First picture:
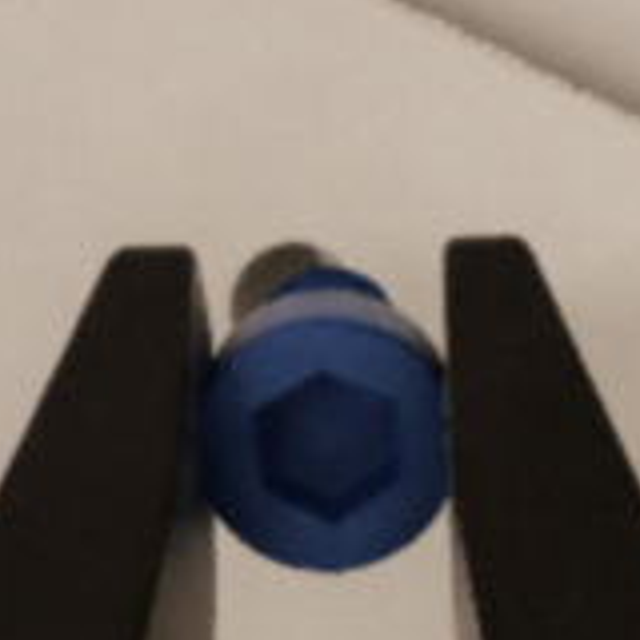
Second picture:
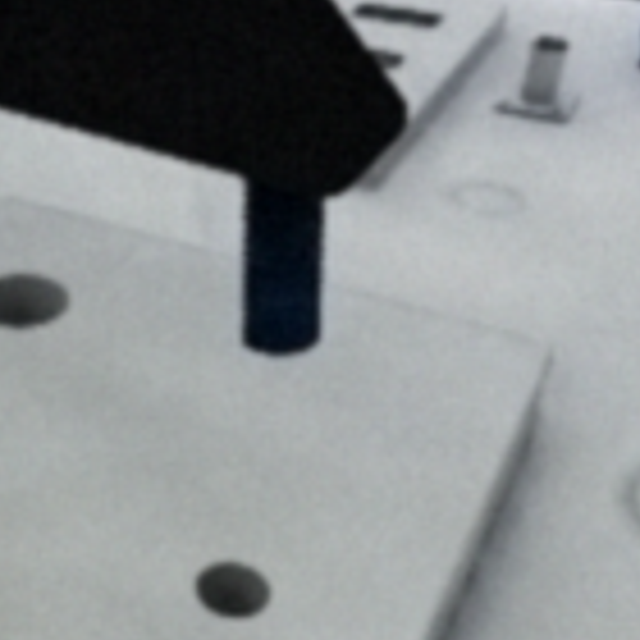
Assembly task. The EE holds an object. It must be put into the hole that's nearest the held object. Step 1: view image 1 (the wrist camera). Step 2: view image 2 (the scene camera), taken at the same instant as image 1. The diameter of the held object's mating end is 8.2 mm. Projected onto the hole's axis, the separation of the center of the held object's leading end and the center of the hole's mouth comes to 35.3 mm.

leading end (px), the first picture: x=328, y=334
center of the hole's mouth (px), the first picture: x=294, y=306
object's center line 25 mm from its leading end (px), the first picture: x=327, y=433
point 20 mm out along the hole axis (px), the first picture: x=341, y=341
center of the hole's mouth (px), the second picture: x=233, y=589
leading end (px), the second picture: x=281, y=339
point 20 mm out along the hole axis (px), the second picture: x=247, y=465
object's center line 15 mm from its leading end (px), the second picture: x=283, y=207
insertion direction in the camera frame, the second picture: [0.03, 0.82, 0.58]
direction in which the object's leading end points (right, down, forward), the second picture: [0.08, 0.90, 0.43]
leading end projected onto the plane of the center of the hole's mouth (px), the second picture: x=251, y=571
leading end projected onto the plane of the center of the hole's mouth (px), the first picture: x=248, y=273

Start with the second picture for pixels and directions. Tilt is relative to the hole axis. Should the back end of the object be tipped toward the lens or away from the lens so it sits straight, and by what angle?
Toward the lens, 9°

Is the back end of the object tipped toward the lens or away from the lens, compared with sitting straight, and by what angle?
Away from the lens, 9°

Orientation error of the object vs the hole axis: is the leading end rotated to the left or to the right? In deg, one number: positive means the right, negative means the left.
5

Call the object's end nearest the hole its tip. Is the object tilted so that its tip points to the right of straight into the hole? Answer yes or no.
yes

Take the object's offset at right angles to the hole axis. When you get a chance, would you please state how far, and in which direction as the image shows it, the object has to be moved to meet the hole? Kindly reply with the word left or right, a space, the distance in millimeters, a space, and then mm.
left 2.0 mm

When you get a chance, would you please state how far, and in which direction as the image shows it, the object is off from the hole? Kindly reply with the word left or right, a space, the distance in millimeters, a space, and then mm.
right 2.0 mm

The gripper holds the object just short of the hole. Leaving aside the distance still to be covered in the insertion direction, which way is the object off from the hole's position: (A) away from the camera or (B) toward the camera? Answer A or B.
A

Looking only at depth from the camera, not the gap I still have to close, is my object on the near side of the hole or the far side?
It's on the far side.
